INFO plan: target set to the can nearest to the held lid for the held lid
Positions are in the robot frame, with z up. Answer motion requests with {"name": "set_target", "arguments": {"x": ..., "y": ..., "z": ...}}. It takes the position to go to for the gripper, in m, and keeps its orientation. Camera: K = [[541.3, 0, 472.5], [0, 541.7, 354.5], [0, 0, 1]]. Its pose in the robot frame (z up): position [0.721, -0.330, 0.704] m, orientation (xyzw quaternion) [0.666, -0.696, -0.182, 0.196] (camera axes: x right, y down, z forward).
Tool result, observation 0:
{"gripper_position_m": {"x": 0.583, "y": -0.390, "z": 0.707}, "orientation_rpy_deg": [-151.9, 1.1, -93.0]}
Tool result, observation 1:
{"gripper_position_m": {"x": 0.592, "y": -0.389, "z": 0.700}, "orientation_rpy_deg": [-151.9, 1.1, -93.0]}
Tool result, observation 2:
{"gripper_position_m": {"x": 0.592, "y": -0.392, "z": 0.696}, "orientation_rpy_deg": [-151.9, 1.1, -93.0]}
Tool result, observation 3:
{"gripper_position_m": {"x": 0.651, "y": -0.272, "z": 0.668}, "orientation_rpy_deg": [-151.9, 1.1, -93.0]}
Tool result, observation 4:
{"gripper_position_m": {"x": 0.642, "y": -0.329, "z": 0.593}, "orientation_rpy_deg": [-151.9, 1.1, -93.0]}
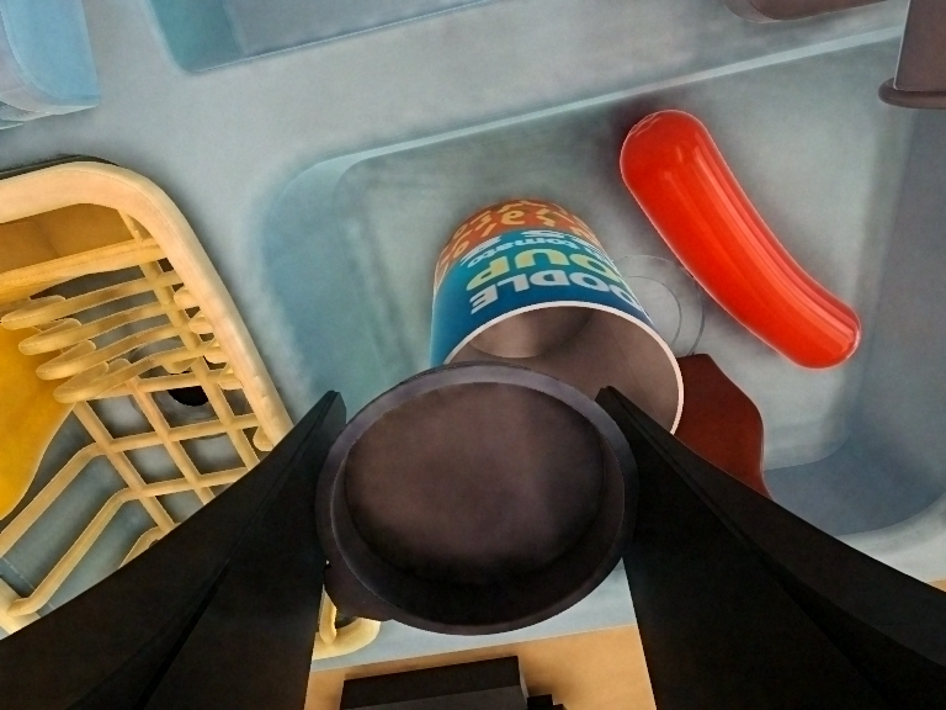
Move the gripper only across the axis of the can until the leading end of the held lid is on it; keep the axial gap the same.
{"name": "set_target", "arguments": {"x": 0.648, "y": -0.349, "z": 0.593}}
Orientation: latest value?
[-151.9, 1.1, -93.0]
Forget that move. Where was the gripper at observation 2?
{"x": 0.592, "y": -0.392, "z": 0.696}
